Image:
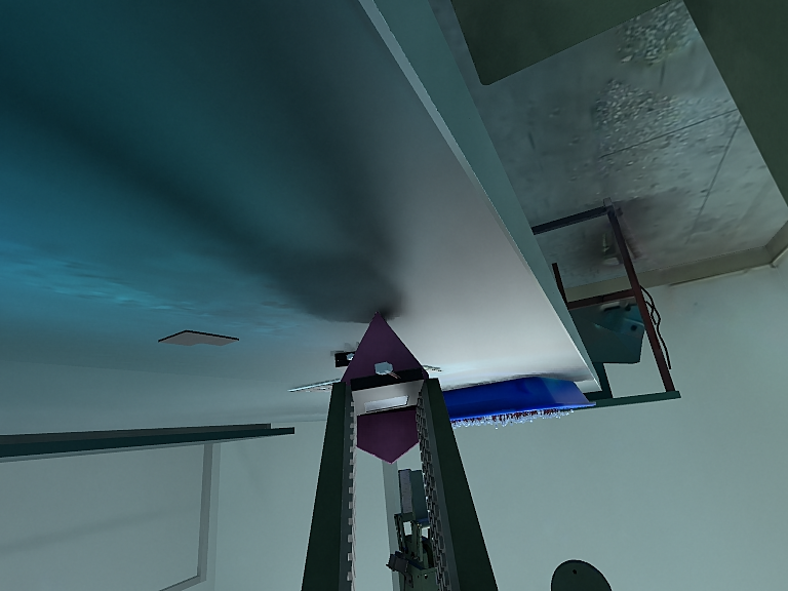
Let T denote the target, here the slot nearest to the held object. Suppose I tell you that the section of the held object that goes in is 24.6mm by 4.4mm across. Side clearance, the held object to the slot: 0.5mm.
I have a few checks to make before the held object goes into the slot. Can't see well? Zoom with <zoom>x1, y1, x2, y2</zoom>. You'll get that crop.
<zoom>320, 320, 440, 440</zoom>
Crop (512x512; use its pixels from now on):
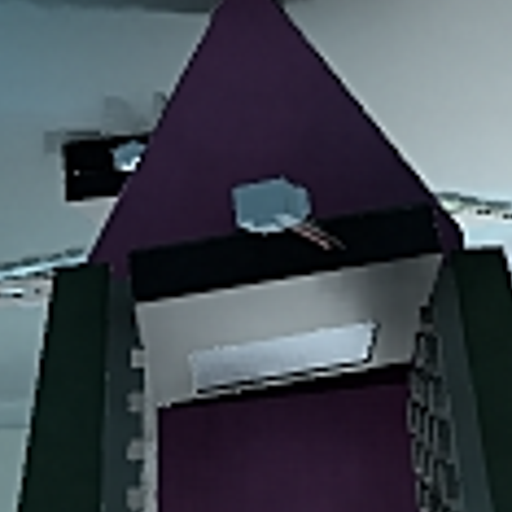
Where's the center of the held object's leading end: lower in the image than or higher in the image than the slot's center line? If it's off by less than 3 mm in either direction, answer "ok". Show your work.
Leading end at (278,360), slot at (280,367)
Gap along the axis ≈ 6.5 mm
Pushed straight in, it lands at (283,364)
Its miss has a component of 3.5 px up in the image
Scale that way ≈ 10.6 px/mm
Offset = 3.5 / 10.6 = 0.3 mm
Answer: ok
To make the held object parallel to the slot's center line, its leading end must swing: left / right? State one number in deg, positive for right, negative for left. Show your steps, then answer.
Leading end at (278,360)
30 mm back along its center line: (285,252)
If it were straight, that would be at (245,336)
The difference has a component of 37.9 px right
At about 12.77 px/mm, that's 37.9 / 12.77 = 3.0 mm
Its back end leans asin(3.0 / 30) = 6° that way, so its leading end points left
Answer: 6
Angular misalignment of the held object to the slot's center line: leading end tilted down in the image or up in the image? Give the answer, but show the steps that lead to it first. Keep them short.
Leading end at (278,360)
30 mm back along its center line: (285,252)
If it were straight, that would be at (245,336)
The difference has a component of 84.8 px up in the image
At about 13.13 px/mm, that's 84.8 / 13.13 = 6.5 mm
Its back end leans asin(6.5 / 30) = 13° that way, so its leading end points down in the image
Answer: Down
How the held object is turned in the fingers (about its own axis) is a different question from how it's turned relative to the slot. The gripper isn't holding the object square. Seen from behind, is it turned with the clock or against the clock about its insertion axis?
It's turned against the clock.
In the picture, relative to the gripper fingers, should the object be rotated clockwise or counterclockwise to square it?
It should be rotated clockwise.
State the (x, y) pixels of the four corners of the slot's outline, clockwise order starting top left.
(148,353), (407,323), (414,382), (152,411)
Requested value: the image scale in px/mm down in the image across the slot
10.6
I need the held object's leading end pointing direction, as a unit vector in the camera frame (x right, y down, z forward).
[-0.04, 0.52, 0.85]
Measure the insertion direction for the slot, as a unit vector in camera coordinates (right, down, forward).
[0.06, 0.33, 0.94]
